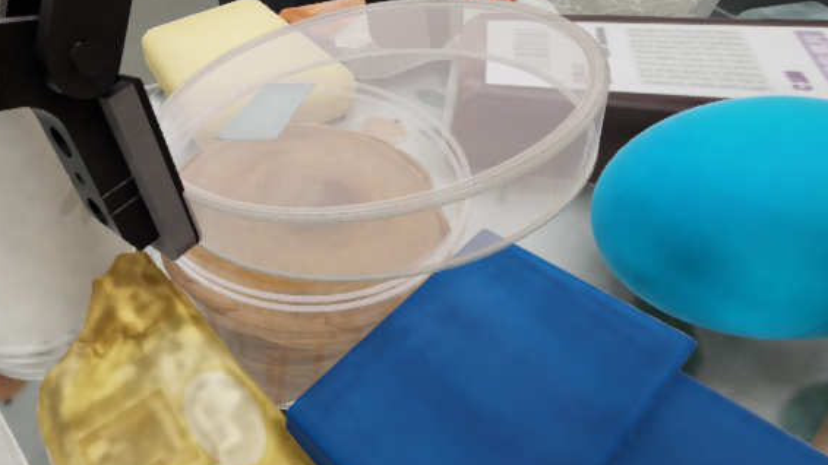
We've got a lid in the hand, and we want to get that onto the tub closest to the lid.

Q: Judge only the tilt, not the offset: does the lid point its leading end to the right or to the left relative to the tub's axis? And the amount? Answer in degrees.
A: 11 deg right
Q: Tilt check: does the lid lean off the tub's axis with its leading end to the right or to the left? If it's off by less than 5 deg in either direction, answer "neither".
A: Right
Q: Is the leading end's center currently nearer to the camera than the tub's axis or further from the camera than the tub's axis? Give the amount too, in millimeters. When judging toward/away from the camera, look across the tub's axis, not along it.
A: 8.0 mm nearer
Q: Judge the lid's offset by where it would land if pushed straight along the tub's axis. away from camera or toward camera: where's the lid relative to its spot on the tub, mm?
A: toward camera, 8.0 mm
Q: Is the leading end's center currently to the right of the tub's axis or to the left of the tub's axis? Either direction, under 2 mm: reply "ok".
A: Right
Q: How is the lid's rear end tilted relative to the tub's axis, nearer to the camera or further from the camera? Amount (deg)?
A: 8 deg further
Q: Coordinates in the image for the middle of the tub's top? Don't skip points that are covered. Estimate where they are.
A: (294, 165)
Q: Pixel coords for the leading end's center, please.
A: (346, 141)
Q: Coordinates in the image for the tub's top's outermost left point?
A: (147, 158)
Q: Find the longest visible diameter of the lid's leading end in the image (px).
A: 434
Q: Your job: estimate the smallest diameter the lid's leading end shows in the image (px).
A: 227
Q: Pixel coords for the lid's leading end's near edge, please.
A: (338, 284)
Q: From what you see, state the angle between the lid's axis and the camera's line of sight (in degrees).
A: 57
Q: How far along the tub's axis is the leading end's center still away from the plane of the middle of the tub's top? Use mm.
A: 15.9 mm
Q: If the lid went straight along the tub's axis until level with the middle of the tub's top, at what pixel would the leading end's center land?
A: (340, 190)
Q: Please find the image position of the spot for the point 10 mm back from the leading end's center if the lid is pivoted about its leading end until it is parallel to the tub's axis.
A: (351, 104)
